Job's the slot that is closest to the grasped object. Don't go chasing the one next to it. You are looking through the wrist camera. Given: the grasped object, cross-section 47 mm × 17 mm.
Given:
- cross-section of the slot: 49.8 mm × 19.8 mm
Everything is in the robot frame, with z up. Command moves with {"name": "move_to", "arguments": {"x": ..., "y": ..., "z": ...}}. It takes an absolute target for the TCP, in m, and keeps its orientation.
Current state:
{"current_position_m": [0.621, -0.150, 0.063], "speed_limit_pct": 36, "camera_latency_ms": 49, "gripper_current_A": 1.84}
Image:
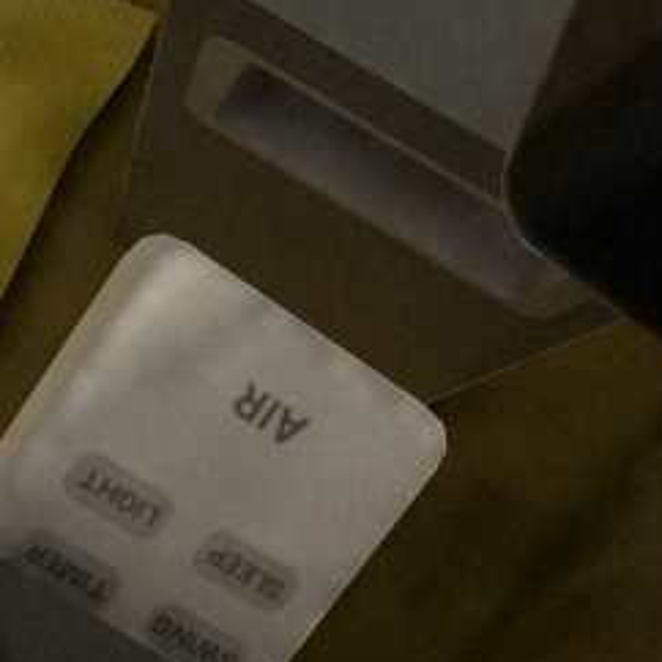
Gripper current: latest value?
1.84 A
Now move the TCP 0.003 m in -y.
{"name": "move_to", "arguments": {"x": 0.621, "y": -0.153, "z": 0.063}}
